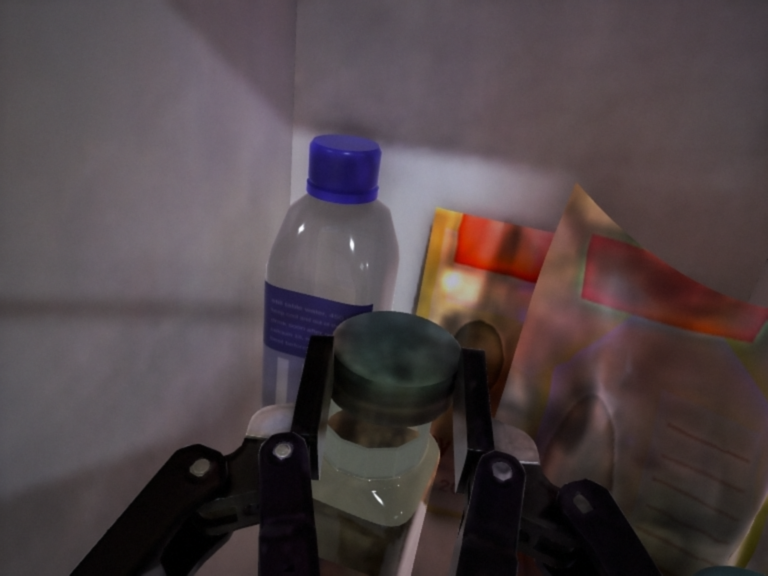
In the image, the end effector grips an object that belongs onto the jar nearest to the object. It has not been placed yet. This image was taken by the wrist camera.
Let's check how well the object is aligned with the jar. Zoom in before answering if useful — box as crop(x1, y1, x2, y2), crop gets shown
crop(290, 260, 510, 480)
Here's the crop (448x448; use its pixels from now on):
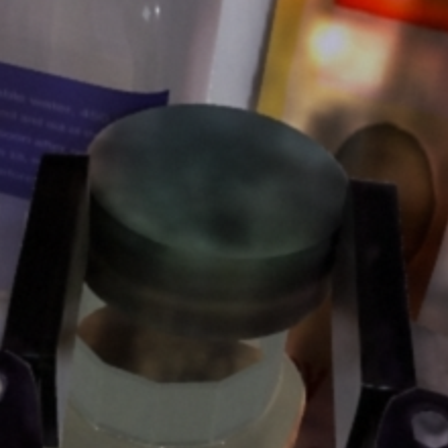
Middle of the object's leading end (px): [204, 249]
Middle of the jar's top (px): [173, 306]
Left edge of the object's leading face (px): [70, 228]
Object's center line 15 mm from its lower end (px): [216, 174]
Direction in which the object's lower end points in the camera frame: [-0.13, 0.88, 0.45]
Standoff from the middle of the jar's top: 10.2 mm
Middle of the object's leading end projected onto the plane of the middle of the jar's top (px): [197, 297]
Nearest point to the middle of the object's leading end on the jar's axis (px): [179, 258]
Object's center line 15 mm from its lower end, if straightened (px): [214, 174]
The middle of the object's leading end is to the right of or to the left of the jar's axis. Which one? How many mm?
Right, 3.8 mm
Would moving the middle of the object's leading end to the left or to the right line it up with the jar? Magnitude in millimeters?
Left, 3.8 mm
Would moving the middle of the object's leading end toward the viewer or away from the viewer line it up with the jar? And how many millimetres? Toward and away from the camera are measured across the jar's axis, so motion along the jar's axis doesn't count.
Toward, 3.3 mm
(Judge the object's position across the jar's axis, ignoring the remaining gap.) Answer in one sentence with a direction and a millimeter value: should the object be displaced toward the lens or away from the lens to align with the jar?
It should be displaced 3.3 mm toward the lens.
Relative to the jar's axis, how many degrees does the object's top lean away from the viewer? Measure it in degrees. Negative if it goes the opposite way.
0.5
